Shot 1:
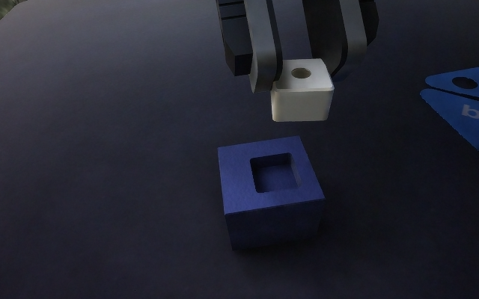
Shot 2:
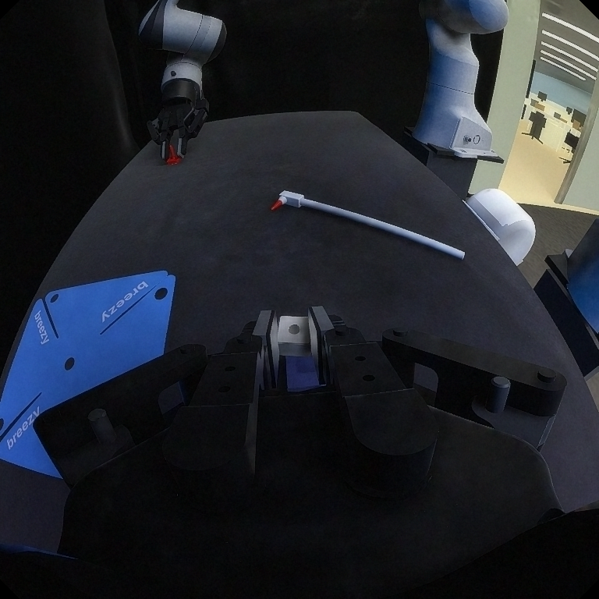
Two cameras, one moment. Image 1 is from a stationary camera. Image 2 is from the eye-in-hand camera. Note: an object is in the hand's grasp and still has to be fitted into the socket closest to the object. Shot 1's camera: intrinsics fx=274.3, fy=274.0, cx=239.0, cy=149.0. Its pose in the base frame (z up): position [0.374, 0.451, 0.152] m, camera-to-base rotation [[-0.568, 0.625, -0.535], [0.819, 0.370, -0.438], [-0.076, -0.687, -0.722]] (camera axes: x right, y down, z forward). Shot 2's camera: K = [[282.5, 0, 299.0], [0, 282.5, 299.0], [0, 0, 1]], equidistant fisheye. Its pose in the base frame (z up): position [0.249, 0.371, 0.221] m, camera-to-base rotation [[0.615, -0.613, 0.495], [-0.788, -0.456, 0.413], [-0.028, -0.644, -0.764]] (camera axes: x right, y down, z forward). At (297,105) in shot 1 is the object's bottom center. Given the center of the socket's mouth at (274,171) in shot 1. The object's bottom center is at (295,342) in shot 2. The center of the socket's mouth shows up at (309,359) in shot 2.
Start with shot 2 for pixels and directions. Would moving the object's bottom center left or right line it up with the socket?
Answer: right

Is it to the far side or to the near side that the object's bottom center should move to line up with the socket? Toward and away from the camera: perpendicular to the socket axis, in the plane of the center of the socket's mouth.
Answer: far side

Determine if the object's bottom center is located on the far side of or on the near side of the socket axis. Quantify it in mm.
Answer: near side, 4.6 mm

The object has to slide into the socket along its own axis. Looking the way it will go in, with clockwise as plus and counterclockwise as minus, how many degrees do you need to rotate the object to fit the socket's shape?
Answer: -9°

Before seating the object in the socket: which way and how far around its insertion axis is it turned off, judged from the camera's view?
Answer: clockwise 9°

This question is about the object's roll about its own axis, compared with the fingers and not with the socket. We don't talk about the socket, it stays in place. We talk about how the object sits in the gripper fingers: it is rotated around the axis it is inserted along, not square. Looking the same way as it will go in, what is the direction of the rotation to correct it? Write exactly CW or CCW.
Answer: CCW

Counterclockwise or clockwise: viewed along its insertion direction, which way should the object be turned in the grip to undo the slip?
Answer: It should be turned counterclockwise in the grip.
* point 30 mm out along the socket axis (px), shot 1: (276,110)
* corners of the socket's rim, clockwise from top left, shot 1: (249,158), (291,152), (303,186), (256,193)
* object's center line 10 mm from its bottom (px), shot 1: (300,78)
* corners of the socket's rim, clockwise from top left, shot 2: (294,348), (322,345), (325,370), (296,373)
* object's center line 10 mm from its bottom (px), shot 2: (294,331)
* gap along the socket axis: 27.4 mm
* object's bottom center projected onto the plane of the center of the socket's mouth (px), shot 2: (297,366)
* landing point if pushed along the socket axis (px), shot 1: (291,160)

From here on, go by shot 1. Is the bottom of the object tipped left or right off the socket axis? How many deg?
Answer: left, 1°
